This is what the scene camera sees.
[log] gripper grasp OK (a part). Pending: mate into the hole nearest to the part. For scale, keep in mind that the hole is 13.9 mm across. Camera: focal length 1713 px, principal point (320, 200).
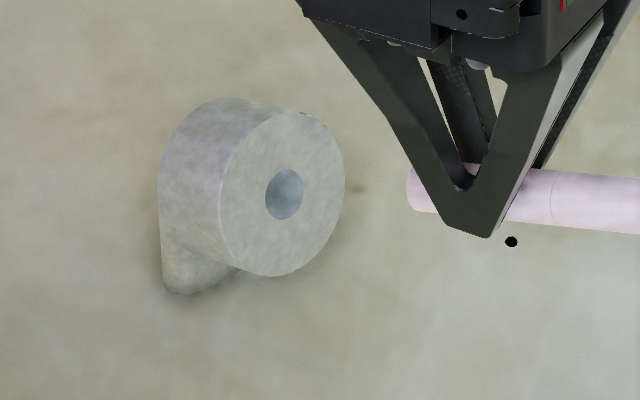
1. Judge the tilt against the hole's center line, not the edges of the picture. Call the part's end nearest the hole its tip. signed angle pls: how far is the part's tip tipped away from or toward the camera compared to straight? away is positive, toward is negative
-9°

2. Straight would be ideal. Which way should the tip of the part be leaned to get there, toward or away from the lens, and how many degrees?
Away from the lens, 9°

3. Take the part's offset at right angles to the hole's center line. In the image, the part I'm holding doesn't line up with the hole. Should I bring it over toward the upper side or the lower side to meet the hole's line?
lower

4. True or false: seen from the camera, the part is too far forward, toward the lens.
False

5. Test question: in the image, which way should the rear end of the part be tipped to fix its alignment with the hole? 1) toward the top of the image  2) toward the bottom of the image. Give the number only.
2

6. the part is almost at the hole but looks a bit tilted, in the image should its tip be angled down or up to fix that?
its tip should be angled up.

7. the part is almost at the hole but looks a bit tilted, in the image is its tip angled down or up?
its tip is angled down.
